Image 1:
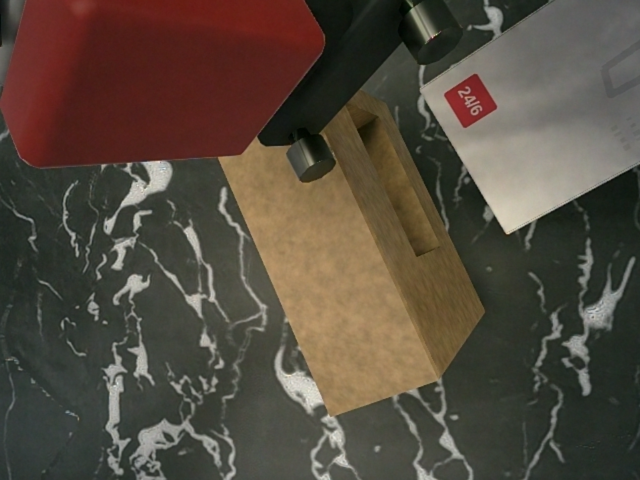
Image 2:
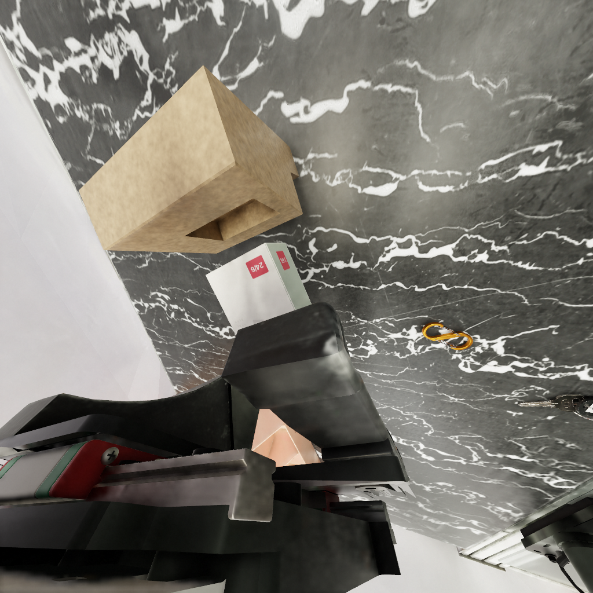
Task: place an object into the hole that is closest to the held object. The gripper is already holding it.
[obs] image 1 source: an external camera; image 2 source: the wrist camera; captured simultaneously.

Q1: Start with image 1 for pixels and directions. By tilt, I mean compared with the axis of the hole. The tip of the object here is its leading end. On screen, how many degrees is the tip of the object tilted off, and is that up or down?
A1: 4°, down
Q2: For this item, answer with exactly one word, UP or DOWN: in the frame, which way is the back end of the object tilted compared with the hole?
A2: UP
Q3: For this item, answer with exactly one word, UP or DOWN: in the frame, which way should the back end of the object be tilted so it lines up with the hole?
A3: DOWN
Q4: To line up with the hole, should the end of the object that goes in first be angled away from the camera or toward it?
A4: away
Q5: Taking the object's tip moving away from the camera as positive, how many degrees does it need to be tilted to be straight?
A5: 5°
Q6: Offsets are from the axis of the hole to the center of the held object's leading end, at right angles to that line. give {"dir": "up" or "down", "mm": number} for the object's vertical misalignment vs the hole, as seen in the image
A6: {"dir": "down", "mm": 6.8}
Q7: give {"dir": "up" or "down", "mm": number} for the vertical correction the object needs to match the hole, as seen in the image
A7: {"dir": "up", "mm": 6.8}
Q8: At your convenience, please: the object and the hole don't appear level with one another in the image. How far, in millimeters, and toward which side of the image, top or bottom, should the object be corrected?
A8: Toward the top, 6.8 mm
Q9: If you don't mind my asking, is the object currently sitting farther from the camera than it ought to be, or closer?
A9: farther
